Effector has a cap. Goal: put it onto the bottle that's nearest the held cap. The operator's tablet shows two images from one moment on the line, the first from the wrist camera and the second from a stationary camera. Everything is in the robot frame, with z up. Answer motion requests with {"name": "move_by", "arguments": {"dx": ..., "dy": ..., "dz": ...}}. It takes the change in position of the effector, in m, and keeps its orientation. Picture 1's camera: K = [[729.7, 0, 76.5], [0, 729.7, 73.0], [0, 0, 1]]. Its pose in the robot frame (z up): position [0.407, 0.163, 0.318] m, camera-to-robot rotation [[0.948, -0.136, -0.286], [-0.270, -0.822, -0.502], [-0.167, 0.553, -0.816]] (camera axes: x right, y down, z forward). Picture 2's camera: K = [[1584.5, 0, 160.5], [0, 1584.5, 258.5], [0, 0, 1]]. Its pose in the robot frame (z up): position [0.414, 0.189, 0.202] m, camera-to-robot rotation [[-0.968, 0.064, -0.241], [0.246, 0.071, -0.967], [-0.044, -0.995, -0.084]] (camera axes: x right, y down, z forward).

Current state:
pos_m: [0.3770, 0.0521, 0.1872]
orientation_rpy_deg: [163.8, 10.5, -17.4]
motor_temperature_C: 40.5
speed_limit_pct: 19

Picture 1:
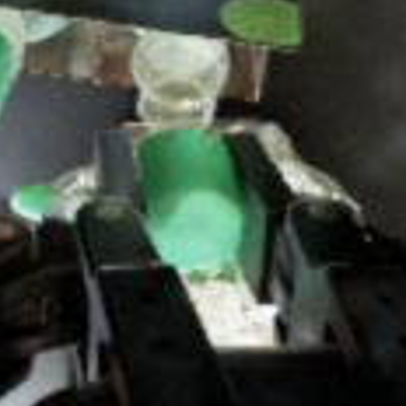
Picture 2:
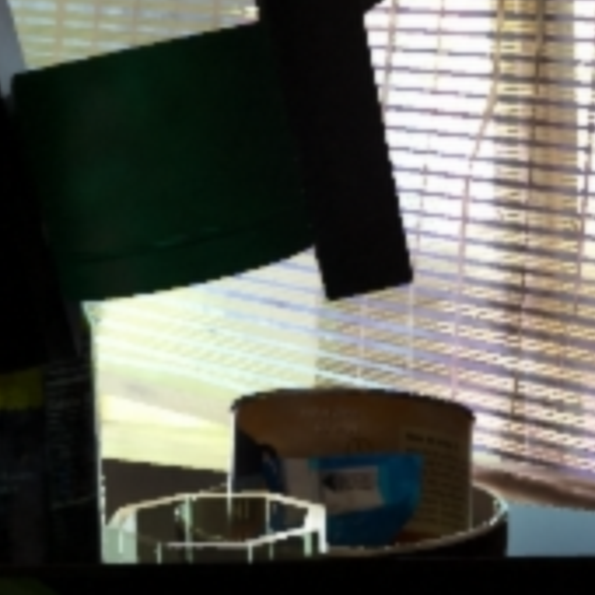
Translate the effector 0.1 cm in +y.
{"name": "move_by", "arguments": {"dx": 0.0000, "dy": 0.0010, "dz": 0.0000}}
